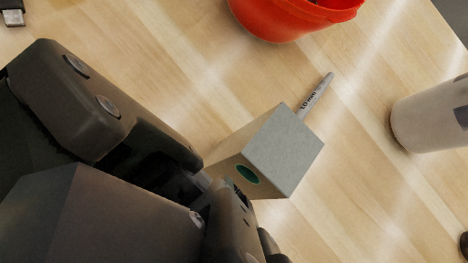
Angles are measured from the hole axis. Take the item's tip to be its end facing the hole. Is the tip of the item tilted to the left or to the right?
The tip is tilted to the right.
